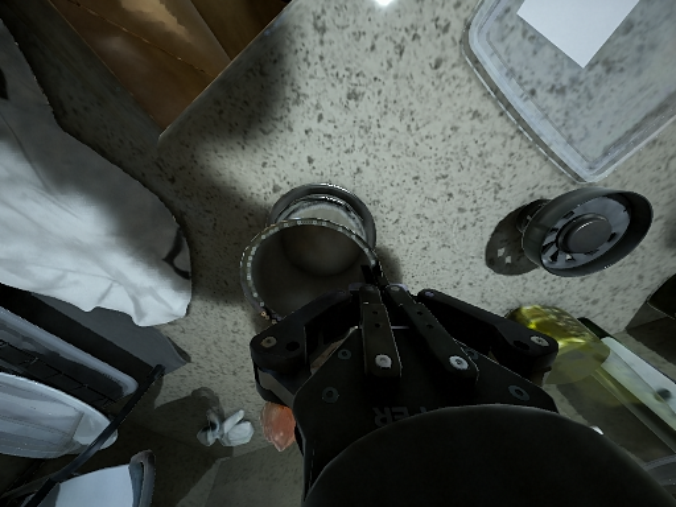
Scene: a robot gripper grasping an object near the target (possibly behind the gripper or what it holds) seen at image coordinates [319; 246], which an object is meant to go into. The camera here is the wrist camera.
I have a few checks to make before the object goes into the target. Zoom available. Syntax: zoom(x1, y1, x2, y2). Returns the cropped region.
zoom(220, 140, 420, 340)
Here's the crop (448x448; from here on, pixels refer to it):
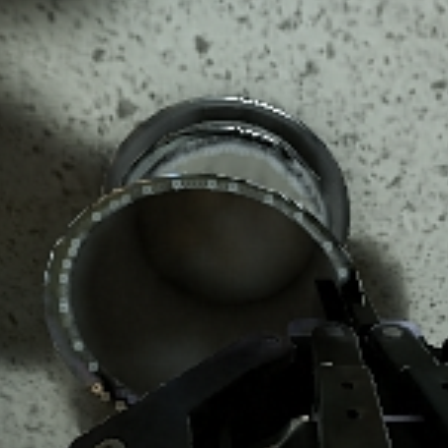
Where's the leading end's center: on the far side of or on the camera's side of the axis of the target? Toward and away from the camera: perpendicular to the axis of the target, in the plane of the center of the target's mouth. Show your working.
Leading end at [227, 227], target at [222, 237]
Gap along the axis ≈ 6.3 mm
Pushed straight in, it lands at [228, 222]
Its miss has a component of 16.1 px towards the camera
Scale that way ≈ 1.8 px/mm
Offset = 16.1 / 1.8 = 8.9 mm
Answer: camera's side
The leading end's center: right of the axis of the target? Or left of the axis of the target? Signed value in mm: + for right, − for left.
1.3
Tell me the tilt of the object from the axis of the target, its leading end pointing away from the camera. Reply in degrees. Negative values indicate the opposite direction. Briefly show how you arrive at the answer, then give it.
If it were straight, the object would be seen about 25° from end-on
It's seen about 25° from end-on
Its rear end leans 25 - 25 = 0°
Answer: 0
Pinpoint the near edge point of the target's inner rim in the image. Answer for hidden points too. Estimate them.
[241, 133]
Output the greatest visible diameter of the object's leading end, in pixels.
184 px
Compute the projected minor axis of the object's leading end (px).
165 px
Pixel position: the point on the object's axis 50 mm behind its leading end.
[215, 279]
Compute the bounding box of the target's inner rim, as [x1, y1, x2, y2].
[116, 131, 328, 323]
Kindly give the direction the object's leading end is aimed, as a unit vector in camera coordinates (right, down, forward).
[0.02, -0.46, 0.89]
